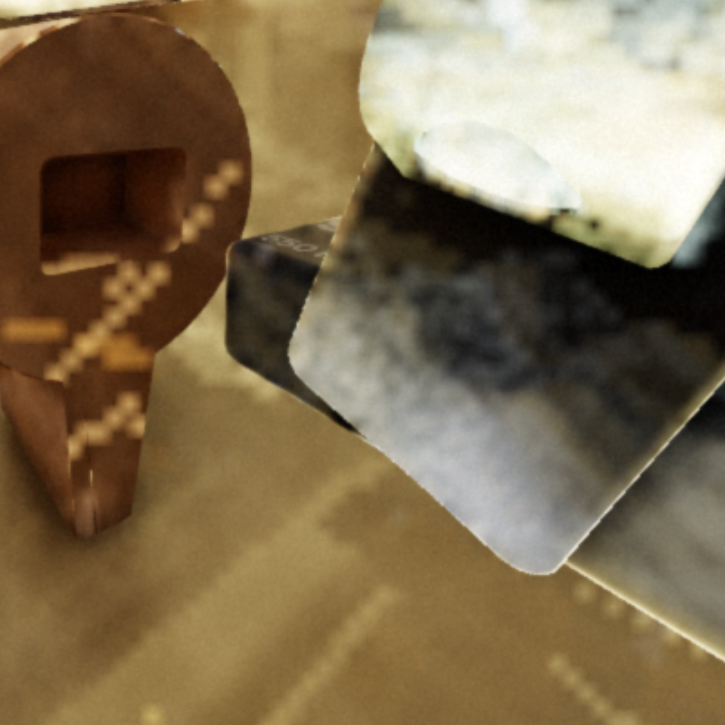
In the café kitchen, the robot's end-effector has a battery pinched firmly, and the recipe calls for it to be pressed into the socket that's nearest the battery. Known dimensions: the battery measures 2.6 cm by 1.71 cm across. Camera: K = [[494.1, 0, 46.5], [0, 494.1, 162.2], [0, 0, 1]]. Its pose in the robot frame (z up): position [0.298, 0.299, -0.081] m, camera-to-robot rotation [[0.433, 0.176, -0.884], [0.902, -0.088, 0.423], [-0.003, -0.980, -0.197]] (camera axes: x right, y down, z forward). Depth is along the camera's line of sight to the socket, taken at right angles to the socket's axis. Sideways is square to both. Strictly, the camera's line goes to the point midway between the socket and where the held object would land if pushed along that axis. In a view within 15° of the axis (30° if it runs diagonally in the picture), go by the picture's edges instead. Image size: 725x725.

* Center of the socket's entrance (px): [117, 208]
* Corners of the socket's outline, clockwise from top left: [40, 157], [187, 145], [180, 249], [39, 277]
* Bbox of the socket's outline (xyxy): [39, 145, 187, 277]
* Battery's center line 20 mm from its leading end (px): [441, 340]
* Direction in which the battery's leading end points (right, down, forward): [-0.46, -0.13, 0.88]
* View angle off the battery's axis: 56°
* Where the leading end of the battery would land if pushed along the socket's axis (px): [195, 239]
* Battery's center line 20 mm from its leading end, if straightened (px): [437, 348]

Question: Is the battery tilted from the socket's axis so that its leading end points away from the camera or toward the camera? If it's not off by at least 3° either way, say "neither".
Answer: neither

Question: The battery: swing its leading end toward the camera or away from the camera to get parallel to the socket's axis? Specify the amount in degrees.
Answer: 0°

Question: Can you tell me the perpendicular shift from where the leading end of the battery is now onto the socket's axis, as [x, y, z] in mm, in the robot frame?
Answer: [0.0, -17.0, 8.2]

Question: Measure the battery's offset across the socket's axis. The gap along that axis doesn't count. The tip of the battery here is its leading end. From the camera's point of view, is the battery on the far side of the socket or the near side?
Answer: The far side

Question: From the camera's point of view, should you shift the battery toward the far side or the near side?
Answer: The near side

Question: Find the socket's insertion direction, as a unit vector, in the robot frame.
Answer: [-1.00, 0.00, 0.00]

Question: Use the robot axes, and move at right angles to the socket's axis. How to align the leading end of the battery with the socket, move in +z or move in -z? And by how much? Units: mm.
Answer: 8 mm +z

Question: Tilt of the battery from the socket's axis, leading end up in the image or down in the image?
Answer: Down

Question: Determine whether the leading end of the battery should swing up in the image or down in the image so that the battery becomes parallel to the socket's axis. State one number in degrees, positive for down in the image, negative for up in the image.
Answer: -3

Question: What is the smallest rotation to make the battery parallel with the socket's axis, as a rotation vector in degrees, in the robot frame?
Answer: [0, 2, -2]
